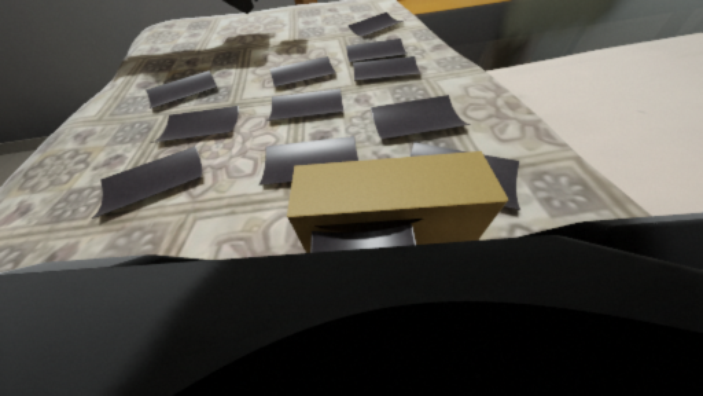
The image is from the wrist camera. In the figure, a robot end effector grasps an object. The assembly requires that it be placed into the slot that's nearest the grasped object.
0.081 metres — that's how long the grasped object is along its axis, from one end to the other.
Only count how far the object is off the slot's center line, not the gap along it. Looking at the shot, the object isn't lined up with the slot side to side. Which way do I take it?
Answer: Right
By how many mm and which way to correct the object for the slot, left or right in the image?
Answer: 4 mm right
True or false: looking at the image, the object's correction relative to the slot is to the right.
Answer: True
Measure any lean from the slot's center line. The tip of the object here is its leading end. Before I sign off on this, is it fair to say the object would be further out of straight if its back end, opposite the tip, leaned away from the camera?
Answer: Yes
